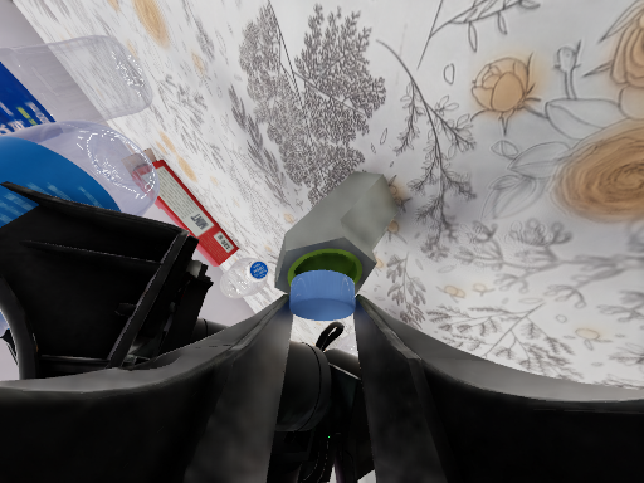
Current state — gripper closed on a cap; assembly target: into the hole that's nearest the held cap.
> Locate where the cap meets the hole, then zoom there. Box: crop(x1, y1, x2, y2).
crop(270, 210, 400, 340)
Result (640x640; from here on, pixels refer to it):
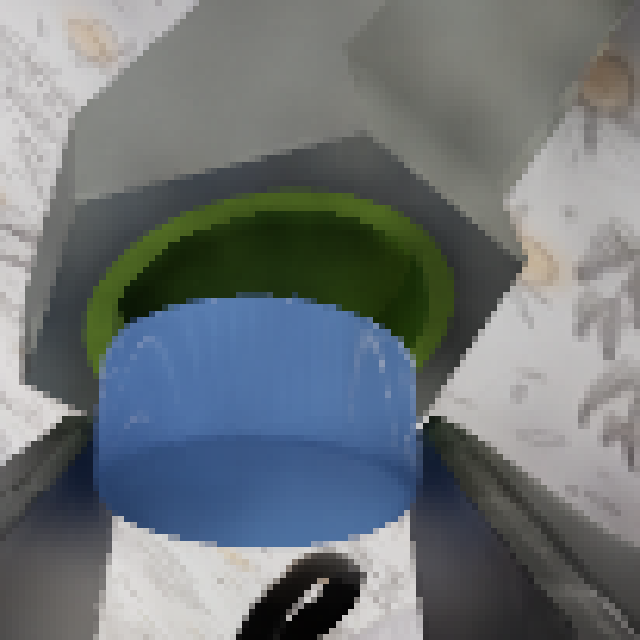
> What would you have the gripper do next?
Swing the cap's back end 9.6° to the right and 11.0° toward the viewer, pivoting on its leading end. Shift the cap 2 mm to the right. Then slide it straight in.
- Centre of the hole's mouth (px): (272, 326)
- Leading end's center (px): (258, 370)
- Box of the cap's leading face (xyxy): [103, 294, 413, 431]
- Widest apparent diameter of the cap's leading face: 310 px
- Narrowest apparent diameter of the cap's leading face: 138 px
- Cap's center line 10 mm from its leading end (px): (256, 462)
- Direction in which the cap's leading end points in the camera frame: [0.02, -0.80, 0.60]
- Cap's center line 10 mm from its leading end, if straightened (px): (271, 451)
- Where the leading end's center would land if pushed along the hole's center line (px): (250, 324)
